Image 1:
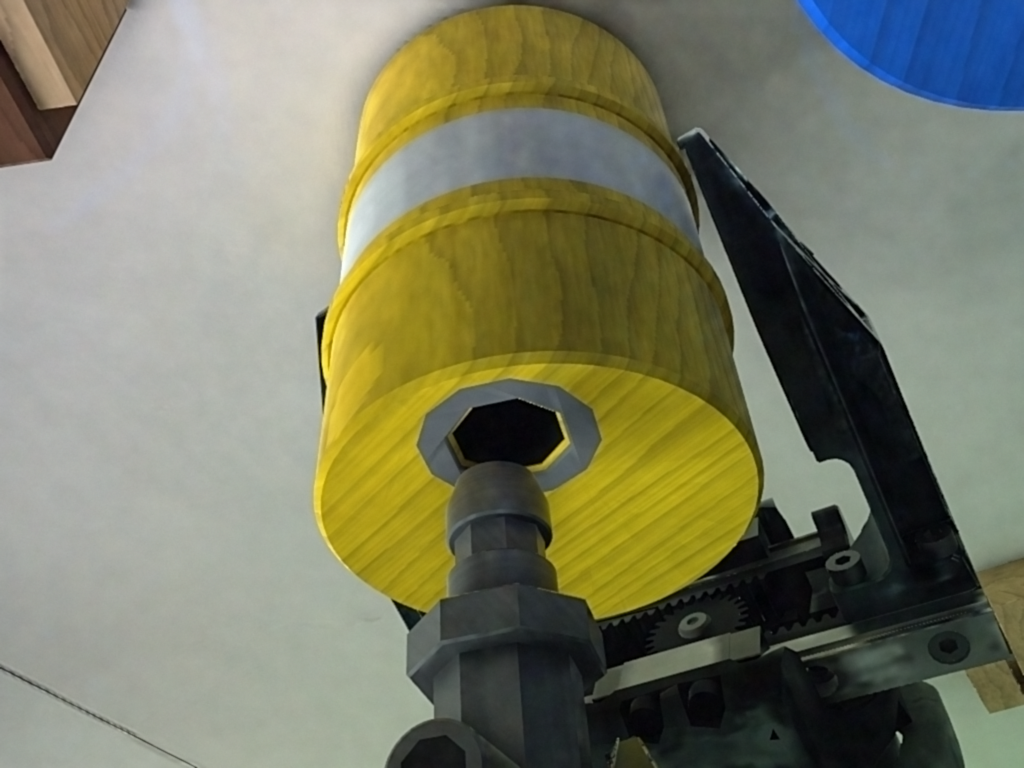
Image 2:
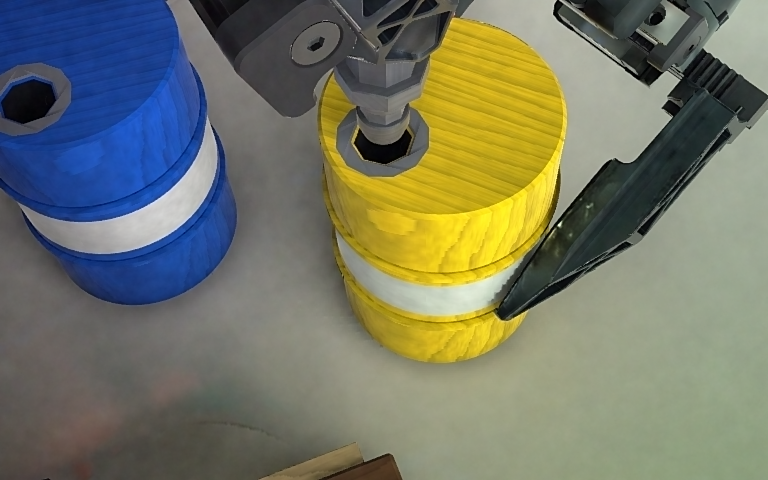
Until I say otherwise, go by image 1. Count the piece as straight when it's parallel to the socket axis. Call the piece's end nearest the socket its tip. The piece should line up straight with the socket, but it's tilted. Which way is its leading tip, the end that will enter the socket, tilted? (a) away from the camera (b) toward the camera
b
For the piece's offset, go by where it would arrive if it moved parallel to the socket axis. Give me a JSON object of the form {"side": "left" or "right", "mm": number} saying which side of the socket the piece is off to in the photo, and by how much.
{"side": "left", "mm": 1.8}
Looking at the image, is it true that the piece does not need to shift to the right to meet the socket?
No
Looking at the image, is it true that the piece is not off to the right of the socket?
Yes
